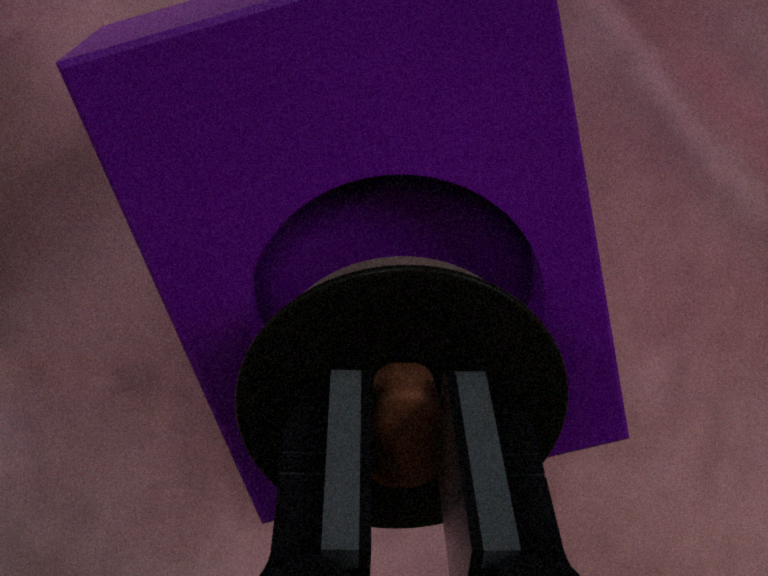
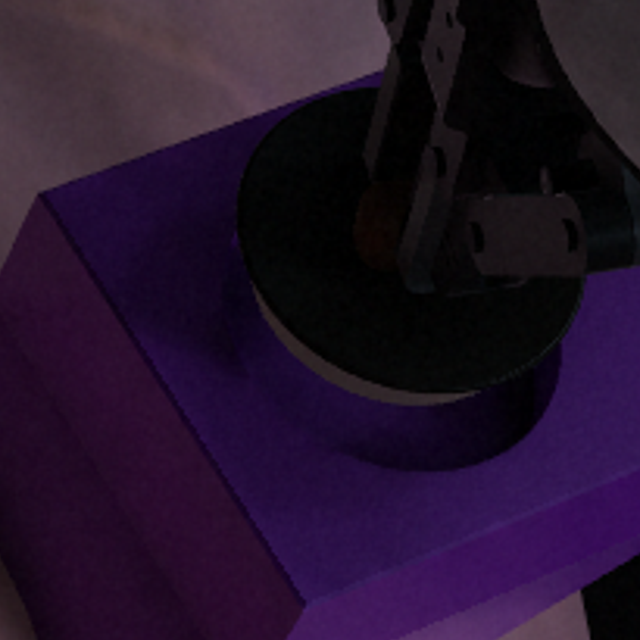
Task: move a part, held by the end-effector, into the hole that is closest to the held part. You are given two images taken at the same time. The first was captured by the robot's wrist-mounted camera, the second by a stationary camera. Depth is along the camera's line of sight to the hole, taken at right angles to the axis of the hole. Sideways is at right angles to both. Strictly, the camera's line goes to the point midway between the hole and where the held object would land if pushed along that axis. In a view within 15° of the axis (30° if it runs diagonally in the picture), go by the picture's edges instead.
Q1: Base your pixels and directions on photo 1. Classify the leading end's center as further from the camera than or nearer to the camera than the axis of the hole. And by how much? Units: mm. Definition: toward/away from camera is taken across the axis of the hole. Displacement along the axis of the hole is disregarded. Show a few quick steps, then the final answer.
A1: Photo 1: leading end at [399, 366], hole at [397, 315]
Photo 2: leading end at [392, 279], hole at [393, 317]
Let g be the gap along the axis, d the offset away from photo 1's camera, and s the offset to the right in photo 1
s ≈ -0.6 mm
In photo 1 it looks 10.0 mm out along the axis: 0.5 g + 0.87 d = 10.0
In photo 2 it looks 5.4 mm out along the axis: 0.61 g - 0.59 d - 0.52 s = 5.4
Solving: g = 12.5 mm, d = 4.3 mm
=> 4.3 mm further
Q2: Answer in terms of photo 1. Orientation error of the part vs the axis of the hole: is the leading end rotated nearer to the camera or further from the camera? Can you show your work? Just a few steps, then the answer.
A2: If it were straight, the part would be seen about 33° from end-on
It's seen about 37° from end-on
Its tail end leans 37 - 33 = 4° further from the camera, so its leading end points nearer to the camera
=> Nearer
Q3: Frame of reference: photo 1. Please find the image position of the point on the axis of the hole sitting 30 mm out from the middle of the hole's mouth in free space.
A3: [405, 400]
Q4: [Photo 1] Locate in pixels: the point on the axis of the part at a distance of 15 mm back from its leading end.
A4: [402, 417]
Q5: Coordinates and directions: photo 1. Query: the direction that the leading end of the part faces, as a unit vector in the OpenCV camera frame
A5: [-0.03, -0.52, 0.85]
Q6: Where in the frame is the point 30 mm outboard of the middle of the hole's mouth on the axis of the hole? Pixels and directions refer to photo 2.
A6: [450, 222]
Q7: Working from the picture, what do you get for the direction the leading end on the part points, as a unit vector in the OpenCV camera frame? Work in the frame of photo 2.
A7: [-0.27, 0.48, 0.84]
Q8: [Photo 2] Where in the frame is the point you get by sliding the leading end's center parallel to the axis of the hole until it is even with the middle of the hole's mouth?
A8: [369, 319]
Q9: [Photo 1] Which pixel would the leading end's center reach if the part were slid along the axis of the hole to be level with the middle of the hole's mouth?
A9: [395, 333]
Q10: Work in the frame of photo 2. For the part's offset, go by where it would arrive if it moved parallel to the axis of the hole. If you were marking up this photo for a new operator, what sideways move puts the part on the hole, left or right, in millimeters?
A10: Right, 3.3 mm
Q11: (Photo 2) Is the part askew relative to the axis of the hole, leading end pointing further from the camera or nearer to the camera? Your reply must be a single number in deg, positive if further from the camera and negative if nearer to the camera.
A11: 2
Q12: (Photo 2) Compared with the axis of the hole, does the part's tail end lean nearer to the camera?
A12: Yes
